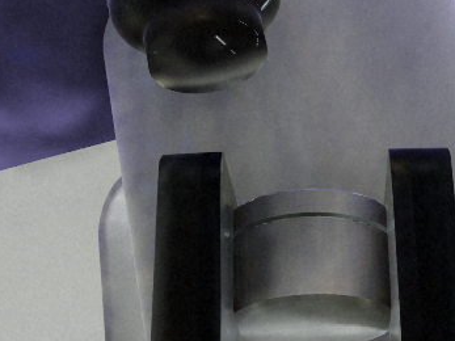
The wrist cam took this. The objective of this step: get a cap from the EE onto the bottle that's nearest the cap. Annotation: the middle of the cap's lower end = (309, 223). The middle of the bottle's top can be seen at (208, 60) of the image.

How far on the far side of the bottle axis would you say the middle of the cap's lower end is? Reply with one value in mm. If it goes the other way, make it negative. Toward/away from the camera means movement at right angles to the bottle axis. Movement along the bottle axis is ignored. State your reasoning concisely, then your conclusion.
Leading end at (309, 223), bottle at (208, 60)
Gap along the axis ≈ 24.1 mm
Pushed straight on, it lands at (272, 67)
Its miss has a component of 20.3 px away from the camera
Scale that way ≈ 4.07 px/mm
Offset = 20.3 / 4.07 = 5.0 mm
=> 5.0
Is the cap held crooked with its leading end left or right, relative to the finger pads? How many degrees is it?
0°
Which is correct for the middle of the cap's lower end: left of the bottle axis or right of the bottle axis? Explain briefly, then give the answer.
Leading end at (309, 223), bottle at (208, 60)
Gap along the axis ≈ 24.1 mm
Pushed straight on, it lands at (272, 67)
Its miss has a component of 61.1 px right
Scale that way ≈ 7.4 px/mm
Offset = 61.1 / 7.4 = 8.3 mm
=> Right
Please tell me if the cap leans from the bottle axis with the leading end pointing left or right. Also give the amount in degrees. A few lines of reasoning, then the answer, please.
Leading end at (309, 223)
10 mm back along its center line: (311, 298)
If it were straight, that would be at (326, 296)
The difference has a component of 14.4 px left
At about 8.14 px/mm, that's 14.4 / 8.14 = 1.8 mm
Its tail end leans asin(1.8 / 10) = 10° that way, so its leading end points right
=> Right, 10°
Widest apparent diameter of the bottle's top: 121 px
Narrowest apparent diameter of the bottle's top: 67 px
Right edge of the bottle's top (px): (268, 47)
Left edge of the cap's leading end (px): (224, 228)
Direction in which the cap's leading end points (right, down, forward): [-0.03, -0.89, 0.46]
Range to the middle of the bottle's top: 14.3 cm
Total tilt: 10°
